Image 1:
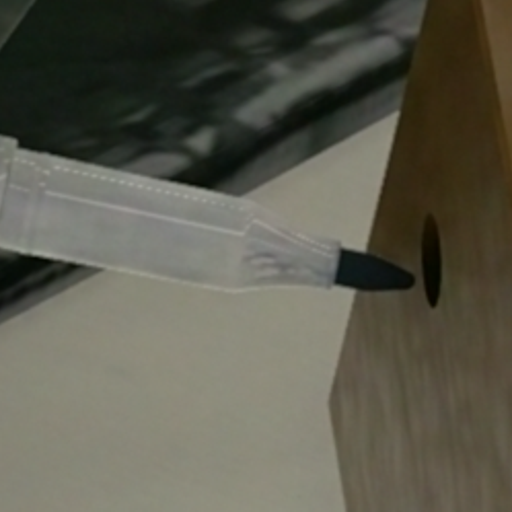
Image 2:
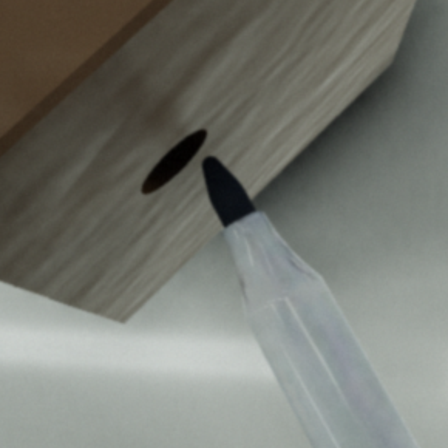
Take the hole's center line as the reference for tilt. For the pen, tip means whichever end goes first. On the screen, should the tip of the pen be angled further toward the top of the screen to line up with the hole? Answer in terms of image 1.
Yes
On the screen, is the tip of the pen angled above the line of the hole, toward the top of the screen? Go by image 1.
No
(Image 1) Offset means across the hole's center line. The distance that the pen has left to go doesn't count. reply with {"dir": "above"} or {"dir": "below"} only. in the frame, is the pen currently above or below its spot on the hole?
{"dir": "below"}
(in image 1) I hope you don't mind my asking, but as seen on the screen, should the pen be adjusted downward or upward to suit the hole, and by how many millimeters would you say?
Upward, 2 mm
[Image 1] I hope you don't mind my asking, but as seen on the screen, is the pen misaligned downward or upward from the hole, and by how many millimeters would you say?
Downward, 2 mm
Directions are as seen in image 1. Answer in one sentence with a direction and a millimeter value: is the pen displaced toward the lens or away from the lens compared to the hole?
It is displaced 2 mm toward the lens.
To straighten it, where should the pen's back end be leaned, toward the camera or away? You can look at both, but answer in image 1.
It should be leaned toward the camera.
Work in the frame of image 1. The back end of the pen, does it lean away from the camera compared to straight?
Yes
